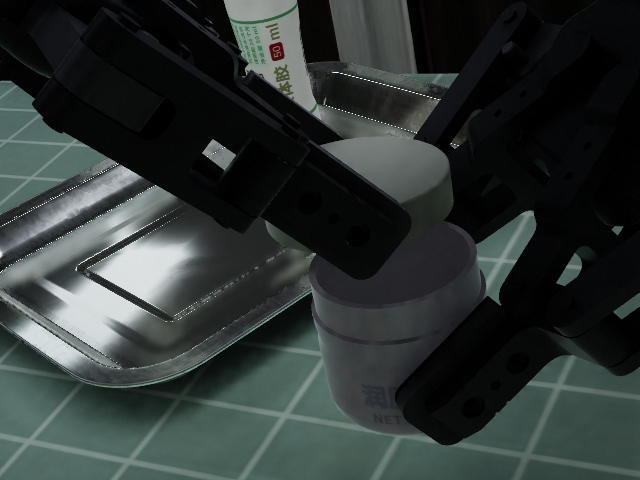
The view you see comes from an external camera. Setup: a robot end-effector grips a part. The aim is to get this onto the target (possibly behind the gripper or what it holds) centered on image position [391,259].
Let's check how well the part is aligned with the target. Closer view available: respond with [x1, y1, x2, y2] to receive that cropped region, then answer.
[220, 60, 610, 450]
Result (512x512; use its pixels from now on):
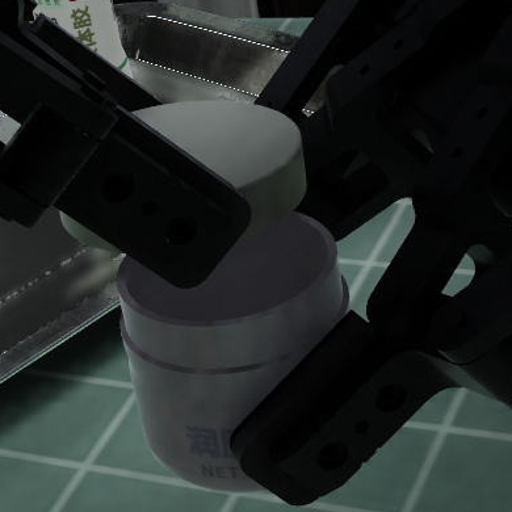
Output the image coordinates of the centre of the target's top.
(225, 262)
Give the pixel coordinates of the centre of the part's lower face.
(182, 197)
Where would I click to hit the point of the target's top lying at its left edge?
(114, 283)
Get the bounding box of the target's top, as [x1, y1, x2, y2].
[116, 203, 336, 326]
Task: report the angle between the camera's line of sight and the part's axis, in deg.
65
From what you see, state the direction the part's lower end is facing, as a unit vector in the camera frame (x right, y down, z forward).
[0.15, 0.89, 0.44]
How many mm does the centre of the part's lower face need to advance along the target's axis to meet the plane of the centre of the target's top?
4 mm
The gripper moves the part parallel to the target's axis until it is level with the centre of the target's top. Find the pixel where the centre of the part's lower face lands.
(186, 214)
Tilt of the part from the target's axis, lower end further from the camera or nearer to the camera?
Nearer
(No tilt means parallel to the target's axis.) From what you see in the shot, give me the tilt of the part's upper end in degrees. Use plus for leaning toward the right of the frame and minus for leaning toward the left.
3°
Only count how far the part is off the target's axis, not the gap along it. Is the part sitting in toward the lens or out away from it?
out
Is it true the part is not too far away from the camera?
No
